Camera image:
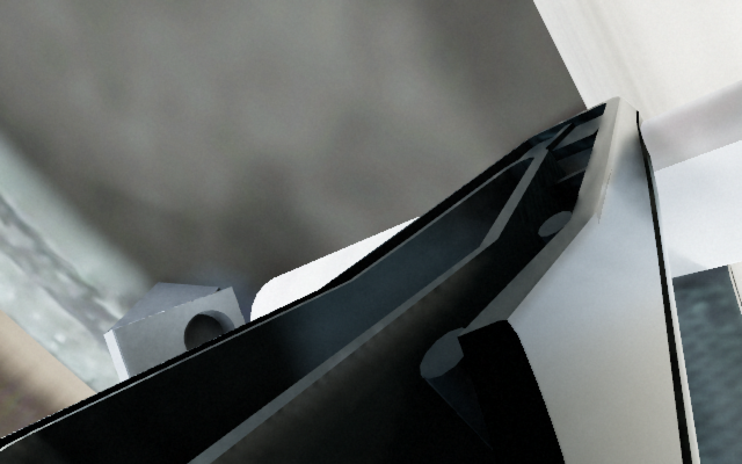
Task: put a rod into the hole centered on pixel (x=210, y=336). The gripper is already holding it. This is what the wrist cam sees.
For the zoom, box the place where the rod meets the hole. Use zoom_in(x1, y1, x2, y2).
zoom_in(0, 124, 340, 464)
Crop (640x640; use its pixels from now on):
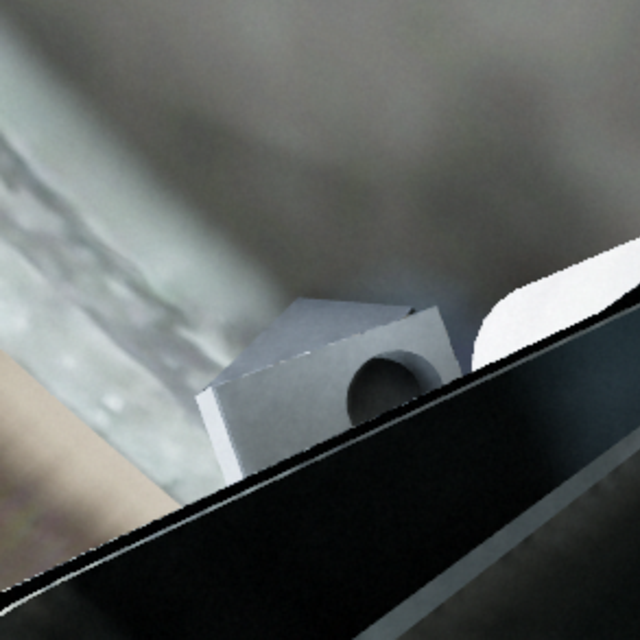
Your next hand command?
Tilt the rod's tail end 2 degrees left and 3 degrees toward the bottom of the picture, pivoting on its leading end. Move the rod 16.8 mm right and 5.6 mm toward the top of the picture. Then guide it straight in.
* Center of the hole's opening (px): (396, 399)
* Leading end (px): (553, 368)
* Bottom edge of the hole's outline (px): (392, 449)
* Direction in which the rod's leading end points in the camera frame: [-0.55, 0.28, 0.79]
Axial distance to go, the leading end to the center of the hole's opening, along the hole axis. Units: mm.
Can't tell exactly when looking along the axis: probably 130 to 159 mm. A look from the side would help.
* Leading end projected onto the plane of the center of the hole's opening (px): (330, 418)
